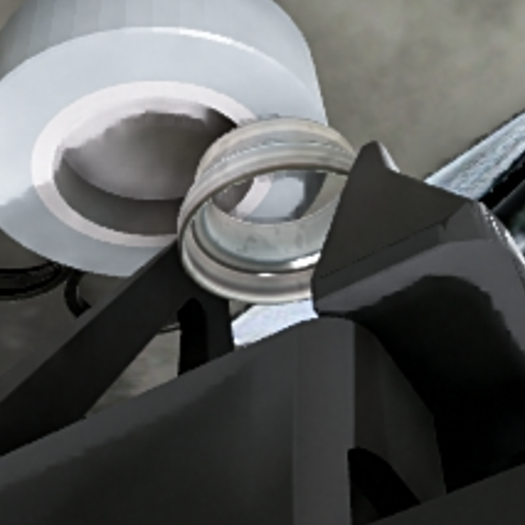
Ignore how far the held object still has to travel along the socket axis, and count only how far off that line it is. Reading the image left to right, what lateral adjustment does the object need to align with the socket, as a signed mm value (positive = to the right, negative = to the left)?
-24 mm
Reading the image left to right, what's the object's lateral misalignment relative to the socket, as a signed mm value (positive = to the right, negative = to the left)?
+24 mm
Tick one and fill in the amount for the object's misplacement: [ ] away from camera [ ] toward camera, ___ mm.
Away from camera, 1 mm
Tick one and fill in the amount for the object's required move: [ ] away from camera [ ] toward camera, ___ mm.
Toward camera, 1 mm
